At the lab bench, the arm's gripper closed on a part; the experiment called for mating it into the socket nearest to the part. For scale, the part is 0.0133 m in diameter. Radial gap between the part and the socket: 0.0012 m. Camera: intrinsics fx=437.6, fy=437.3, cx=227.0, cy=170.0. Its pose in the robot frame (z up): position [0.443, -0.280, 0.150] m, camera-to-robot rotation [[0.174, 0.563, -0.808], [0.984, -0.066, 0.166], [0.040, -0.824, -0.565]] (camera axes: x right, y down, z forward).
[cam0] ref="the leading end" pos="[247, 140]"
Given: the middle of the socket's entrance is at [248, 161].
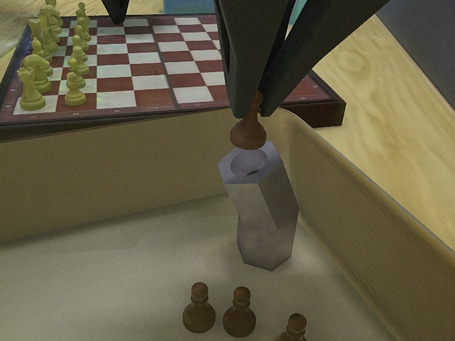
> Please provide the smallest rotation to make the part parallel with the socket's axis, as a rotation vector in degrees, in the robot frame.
[23, 1, -1]
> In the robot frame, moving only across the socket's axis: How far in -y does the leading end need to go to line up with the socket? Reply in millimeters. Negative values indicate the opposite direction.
2.9
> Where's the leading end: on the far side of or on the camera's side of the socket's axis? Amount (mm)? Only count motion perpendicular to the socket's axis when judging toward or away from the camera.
8.5 mm to the camera's side
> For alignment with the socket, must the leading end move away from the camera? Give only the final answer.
Yes
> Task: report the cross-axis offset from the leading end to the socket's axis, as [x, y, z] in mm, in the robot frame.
[-8.5, -2.9, -0.7]
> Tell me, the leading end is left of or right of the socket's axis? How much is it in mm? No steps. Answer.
2.9 mm right
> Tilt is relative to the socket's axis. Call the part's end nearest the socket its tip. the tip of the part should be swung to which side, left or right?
right
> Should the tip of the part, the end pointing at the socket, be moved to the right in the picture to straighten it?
Yes
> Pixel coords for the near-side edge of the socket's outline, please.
[253, 173]
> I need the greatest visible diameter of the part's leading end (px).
36
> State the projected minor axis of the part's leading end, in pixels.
20
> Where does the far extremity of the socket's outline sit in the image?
[243, 151]
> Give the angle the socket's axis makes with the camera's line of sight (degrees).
50.9
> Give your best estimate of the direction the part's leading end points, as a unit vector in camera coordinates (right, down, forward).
[-0.06, 0.80, 0.60]
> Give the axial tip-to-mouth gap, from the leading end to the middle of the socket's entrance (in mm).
16.4
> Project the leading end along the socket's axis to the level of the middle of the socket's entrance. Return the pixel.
[260, 171]
